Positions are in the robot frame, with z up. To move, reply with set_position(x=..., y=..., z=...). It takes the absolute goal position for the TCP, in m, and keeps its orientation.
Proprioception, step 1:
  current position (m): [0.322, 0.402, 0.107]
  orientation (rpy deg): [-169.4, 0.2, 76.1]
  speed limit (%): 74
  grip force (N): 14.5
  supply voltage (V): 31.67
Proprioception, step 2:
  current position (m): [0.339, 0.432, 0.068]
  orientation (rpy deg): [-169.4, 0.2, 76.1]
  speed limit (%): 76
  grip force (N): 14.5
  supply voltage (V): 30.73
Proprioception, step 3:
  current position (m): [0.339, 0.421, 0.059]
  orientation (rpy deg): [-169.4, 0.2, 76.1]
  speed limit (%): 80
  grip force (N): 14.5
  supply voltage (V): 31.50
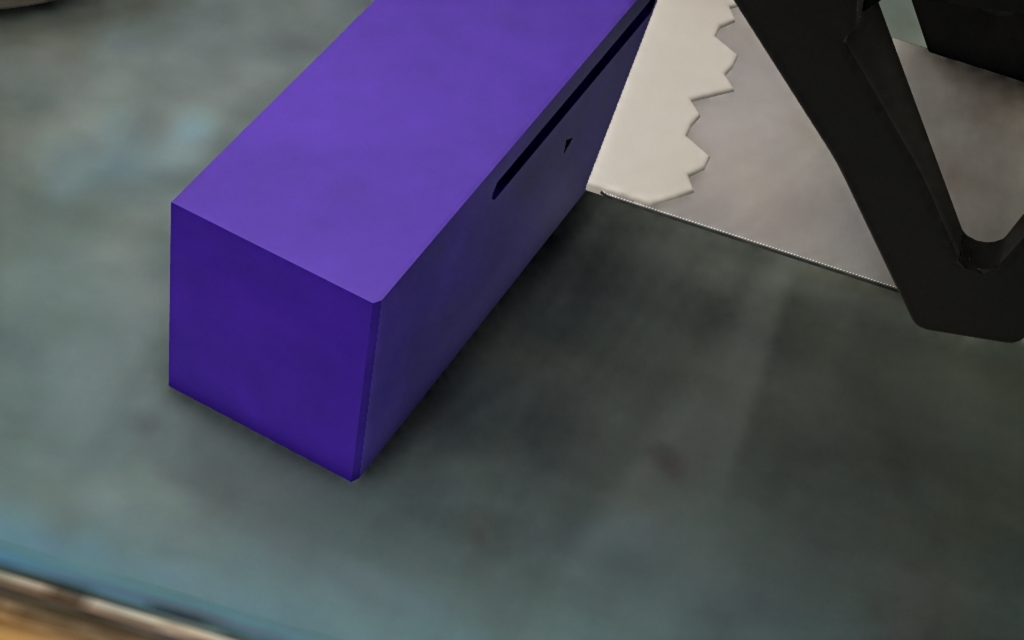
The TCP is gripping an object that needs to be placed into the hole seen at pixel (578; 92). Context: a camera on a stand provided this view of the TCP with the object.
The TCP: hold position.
set_position(x=0.339, y=0.421, z=0.059)

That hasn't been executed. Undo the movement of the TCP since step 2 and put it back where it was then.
set_position(x=0.339, y=0.432, z=0.068)
